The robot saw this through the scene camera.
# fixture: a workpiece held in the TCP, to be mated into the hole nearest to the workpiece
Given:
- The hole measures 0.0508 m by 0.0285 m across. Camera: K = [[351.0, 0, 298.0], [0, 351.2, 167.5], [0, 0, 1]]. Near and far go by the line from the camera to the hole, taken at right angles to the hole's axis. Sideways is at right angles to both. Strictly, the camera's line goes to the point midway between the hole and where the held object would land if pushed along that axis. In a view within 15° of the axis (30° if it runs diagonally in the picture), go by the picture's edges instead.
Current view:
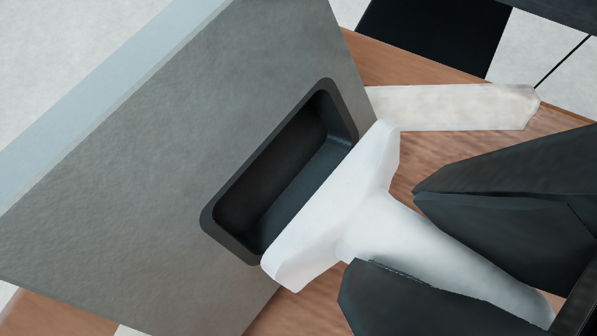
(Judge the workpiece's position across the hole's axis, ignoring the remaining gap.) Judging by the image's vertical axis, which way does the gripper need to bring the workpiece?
Up

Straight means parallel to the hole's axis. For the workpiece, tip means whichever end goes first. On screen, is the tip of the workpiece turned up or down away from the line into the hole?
up

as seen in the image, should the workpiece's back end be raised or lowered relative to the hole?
it should be raised.

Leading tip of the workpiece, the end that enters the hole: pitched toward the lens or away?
Toward the lens

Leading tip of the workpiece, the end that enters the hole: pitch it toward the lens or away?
Away

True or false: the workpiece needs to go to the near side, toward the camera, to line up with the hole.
False

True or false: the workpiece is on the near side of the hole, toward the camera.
True

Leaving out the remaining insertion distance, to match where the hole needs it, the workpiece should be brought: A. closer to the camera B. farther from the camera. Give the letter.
B
